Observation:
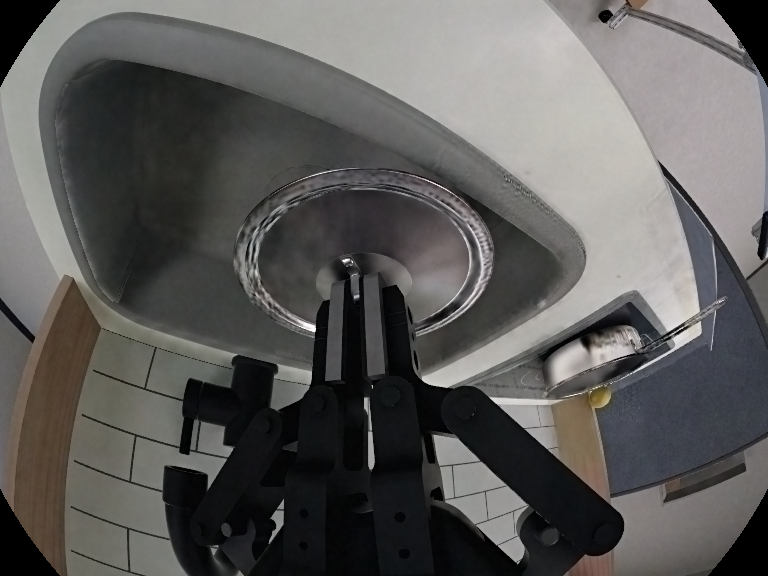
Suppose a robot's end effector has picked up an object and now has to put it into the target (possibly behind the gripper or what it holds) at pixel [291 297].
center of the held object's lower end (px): [364, 277]
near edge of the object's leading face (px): [390, 183]
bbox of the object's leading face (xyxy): [253, 181, 475, 332]
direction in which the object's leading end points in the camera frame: [-0.04, -0.79, 0.61]
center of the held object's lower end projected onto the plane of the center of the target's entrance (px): [364, 271]
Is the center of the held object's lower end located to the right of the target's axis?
yes
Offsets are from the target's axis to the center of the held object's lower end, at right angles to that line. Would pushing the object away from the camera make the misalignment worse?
No
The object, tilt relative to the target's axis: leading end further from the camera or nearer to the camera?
further
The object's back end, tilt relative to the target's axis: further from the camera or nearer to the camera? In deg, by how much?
nearer, 2°
